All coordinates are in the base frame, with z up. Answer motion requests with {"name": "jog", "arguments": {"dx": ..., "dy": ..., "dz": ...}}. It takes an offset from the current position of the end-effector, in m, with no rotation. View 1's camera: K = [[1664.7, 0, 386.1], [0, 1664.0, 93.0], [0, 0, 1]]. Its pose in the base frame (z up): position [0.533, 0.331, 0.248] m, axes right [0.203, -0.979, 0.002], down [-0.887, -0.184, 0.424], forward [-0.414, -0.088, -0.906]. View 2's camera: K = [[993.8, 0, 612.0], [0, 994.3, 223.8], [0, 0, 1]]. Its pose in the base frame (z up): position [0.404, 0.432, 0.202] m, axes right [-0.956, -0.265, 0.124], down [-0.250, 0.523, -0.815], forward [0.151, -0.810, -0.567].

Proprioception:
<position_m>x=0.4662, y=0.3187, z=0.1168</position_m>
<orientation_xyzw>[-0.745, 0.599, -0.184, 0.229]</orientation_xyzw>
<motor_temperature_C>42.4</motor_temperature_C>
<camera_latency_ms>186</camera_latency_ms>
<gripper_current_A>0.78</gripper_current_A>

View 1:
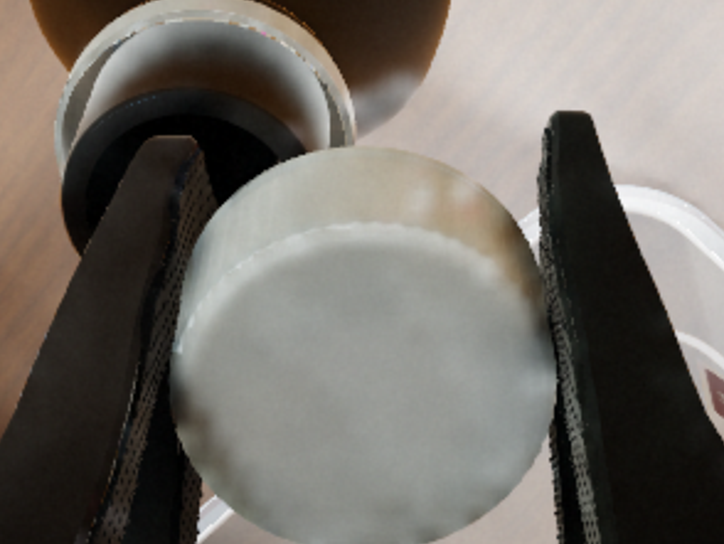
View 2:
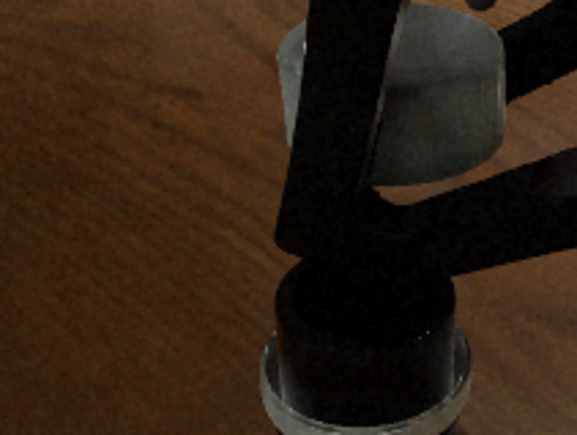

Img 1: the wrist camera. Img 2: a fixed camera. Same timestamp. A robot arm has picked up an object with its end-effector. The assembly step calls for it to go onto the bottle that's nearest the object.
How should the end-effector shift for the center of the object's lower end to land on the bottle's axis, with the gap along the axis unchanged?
{"name": "jog", "arguments": {"dx": -0.0028, "dy": 0.0160, "dz": 0.0000}}
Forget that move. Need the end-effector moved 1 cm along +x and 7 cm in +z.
{"name": "jog", "arguments": {"dx": 0.0100, "dy": 0.0000, "dz": 0.0700}}
